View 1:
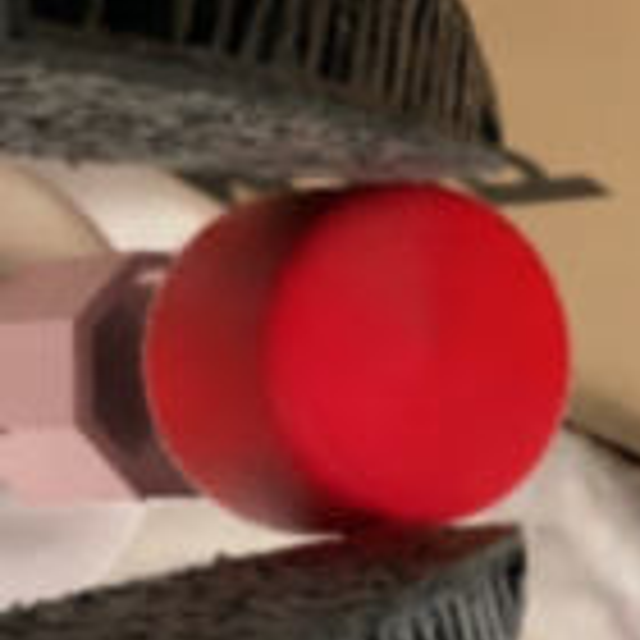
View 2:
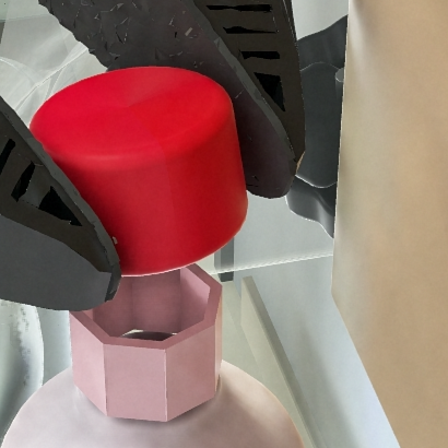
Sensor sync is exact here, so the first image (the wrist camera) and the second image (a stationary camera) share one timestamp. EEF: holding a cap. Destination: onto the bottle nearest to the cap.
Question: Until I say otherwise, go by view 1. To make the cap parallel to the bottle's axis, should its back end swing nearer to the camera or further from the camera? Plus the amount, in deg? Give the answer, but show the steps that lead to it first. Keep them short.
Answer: Leading end at (301, 364)
10 mm back along its center line: (386, 356)
If it were straight, that would be at (406, 356)
The difference has a component of 19.2 px nearer to the camera
At about 11.54 px/mm, that's 19.2 / 11.54 = 1.7 mm
Its back end leans asin(1.7 / 10) = 10° that way, so its leading end points further from the camera
Final answer: 10° further

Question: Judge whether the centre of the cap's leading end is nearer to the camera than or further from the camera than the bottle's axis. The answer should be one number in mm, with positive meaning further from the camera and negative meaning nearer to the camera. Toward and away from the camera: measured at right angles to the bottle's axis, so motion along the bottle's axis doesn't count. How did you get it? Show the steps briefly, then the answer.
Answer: View 1: leading end at (301, 364), bottle at (185, 374)
View 2: leading end at (146, 225), bottle at (147, 298)
Let g be the gap along the axis, d the offset away from view 1's camera, and s the offset downward in view 1
s ≈ -0.1 mm
In view 1 it looks 7.3 mm out along the axis: 0.64 g + 0.77 d = 7.3
In view 2 it looks 8.4 mm out along the axis: 0.76 g - 0.5 d - 0.42 s = 8.4
Solving: g = 11.1 mm, d = 0.2 mm
Final answer: +0.2

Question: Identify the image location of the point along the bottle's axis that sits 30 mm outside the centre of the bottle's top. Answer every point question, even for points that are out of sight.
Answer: (501, 350)

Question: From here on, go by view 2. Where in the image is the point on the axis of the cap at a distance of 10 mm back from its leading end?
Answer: (134, 150)

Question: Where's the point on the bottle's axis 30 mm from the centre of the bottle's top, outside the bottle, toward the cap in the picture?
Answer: (139, 89)

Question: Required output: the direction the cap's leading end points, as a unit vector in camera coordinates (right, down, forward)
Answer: [0.15, 0.85, 0.50]

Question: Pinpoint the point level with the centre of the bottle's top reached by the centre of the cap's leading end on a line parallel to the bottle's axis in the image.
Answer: (149, 298)

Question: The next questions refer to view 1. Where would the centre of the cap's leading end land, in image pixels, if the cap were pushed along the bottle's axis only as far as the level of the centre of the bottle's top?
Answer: (188, 372)
